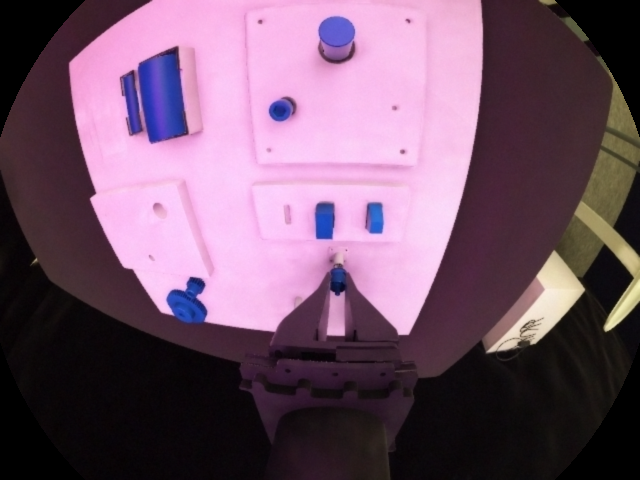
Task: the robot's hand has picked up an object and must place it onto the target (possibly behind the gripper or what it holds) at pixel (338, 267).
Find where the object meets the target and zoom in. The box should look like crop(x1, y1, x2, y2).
crop(290, 220, 390, 320)
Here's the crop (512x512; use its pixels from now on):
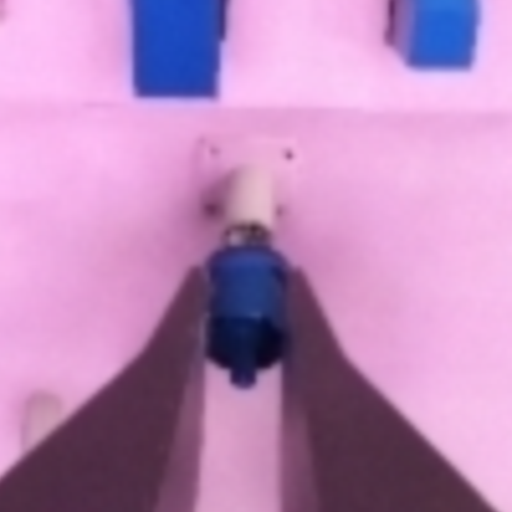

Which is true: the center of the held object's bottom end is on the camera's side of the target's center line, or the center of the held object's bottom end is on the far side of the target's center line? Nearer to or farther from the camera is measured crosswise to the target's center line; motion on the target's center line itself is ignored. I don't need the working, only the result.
Camera's side
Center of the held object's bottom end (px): (246, 274)
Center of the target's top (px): (248, 241)
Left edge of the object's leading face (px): (200, 273)
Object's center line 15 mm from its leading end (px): (244, 346)
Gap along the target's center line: 11.8 mm
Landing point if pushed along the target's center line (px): (247, 223)
